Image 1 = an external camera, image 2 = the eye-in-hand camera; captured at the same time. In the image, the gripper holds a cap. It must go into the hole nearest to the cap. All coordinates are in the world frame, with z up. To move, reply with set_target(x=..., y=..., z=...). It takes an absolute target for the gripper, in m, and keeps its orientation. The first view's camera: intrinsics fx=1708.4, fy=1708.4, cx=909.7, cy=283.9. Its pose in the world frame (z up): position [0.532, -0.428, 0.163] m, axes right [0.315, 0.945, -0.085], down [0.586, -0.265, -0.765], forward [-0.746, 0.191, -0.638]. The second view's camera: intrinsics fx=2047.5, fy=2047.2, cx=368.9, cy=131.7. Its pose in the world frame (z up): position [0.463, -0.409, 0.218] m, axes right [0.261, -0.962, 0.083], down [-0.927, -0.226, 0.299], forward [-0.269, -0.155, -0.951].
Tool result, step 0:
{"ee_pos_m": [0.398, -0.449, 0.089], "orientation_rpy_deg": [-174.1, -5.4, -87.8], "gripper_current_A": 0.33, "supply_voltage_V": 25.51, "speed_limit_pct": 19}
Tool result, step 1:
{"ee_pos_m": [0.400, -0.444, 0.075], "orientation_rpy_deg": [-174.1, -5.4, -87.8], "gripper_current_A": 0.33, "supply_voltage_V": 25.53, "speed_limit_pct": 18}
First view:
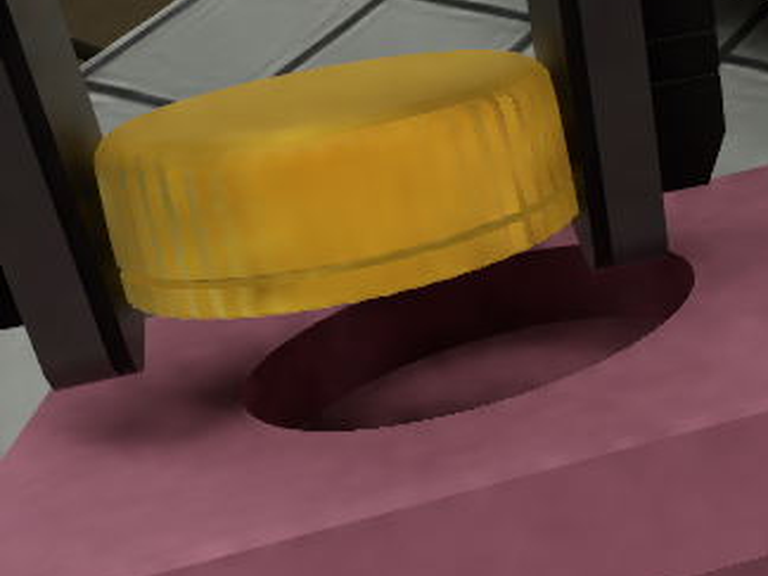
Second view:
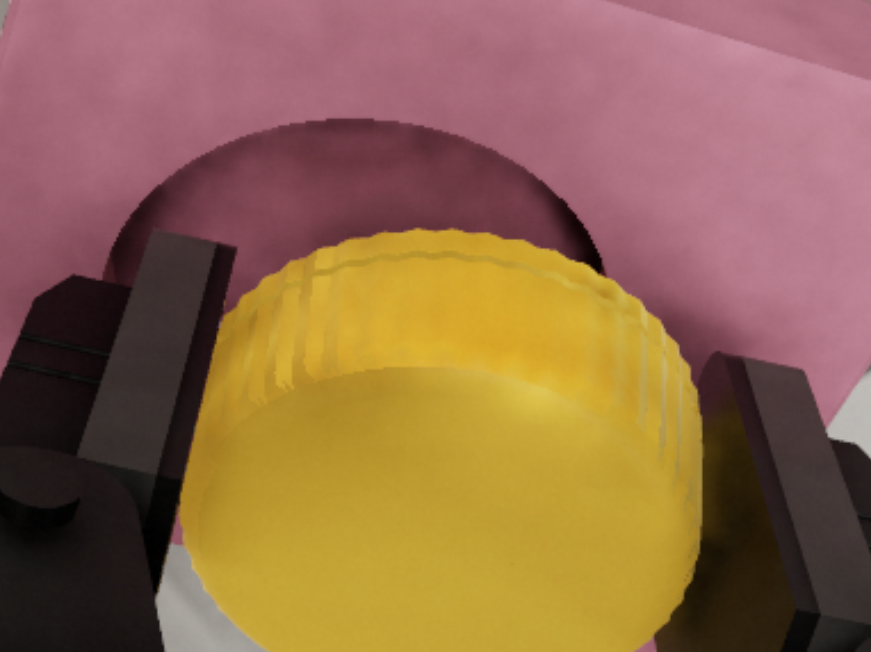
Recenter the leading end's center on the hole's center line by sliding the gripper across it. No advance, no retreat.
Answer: set_target(x=0.398, y=-0.437, z=0.074)

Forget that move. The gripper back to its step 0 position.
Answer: set_target(x=0.398, y=-0.449, z=0.089)

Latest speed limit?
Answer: 18%
